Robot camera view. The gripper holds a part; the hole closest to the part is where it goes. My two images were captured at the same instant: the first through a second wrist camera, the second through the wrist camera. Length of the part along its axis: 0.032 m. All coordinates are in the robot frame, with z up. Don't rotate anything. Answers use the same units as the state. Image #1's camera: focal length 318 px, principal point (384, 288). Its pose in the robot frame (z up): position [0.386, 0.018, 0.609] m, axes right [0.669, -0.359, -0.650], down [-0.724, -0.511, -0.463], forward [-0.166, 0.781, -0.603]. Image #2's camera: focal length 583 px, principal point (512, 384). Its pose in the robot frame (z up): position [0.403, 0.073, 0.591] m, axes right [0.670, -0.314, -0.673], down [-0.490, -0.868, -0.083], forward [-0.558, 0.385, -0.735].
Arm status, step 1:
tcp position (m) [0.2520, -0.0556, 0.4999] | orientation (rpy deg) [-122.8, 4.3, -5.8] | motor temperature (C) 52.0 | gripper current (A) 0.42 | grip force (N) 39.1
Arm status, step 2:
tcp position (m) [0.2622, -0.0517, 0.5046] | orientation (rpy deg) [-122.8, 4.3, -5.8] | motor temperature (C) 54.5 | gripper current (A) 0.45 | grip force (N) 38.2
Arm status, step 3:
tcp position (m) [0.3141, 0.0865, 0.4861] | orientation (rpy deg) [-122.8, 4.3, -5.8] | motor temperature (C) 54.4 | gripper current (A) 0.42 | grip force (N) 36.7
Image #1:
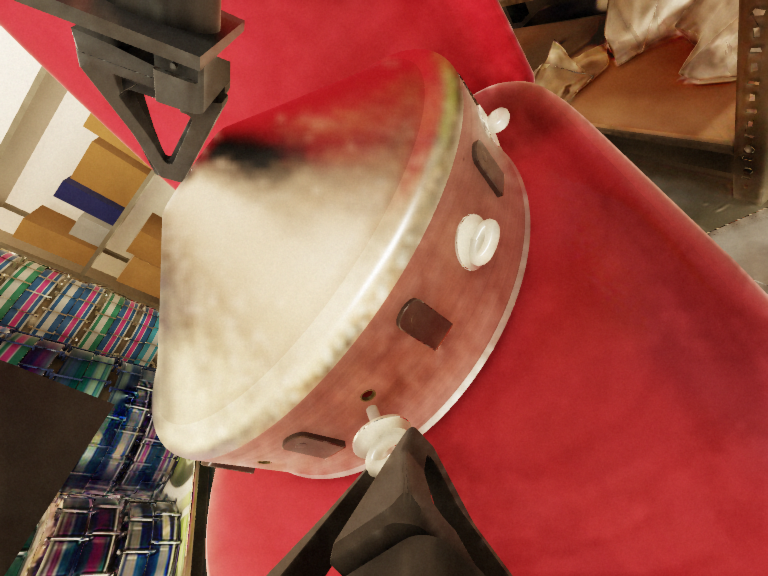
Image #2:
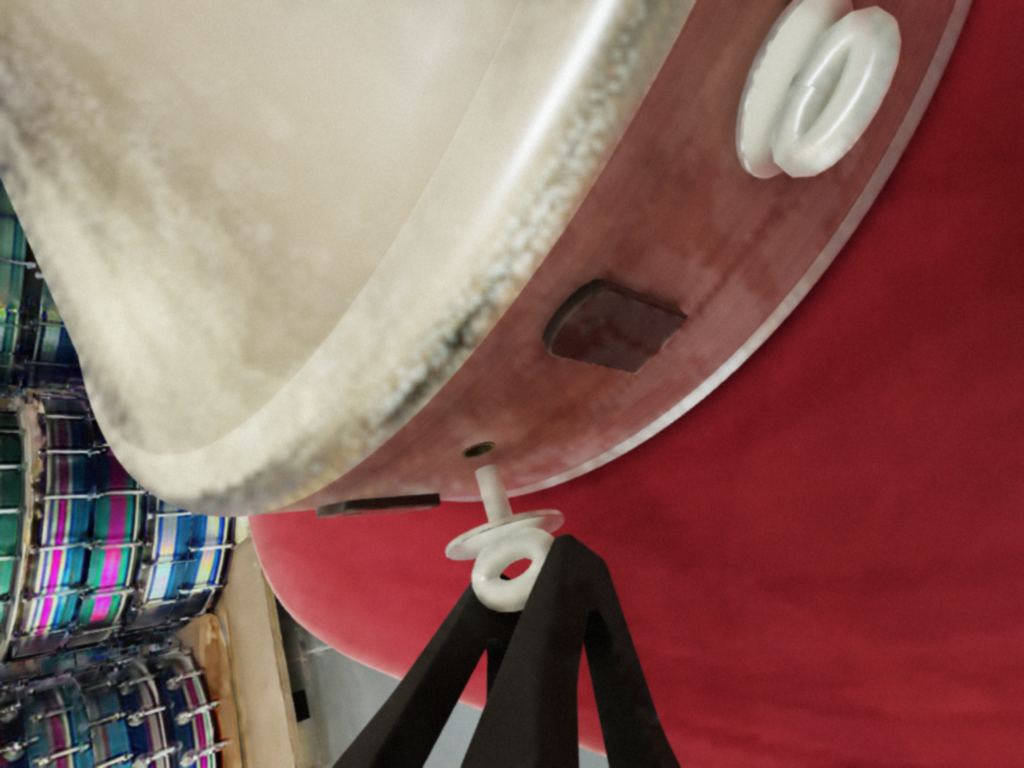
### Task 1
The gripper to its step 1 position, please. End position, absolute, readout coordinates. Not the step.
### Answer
[0.2520, -0.0556, 0.4999]

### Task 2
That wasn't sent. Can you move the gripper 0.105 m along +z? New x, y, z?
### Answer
[0.3141, 0.0865, 0.5911]

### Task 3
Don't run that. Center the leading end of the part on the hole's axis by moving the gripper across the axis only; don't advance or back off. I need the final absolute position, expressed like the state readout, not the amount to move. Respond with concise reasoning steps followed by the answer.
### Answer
Now at [0.3141, 0.0865, 0.4861]
Move by [0.0042, 0.0000, 0.0052]
x: 0.3141 + 0.0042 = 0.3183
y: 0.0865 + 0.0000 = 0.0865
z: 0.4861 + 0.0052 = 0.4913
Answer: [0.3183, 0.0865, 0.4913]
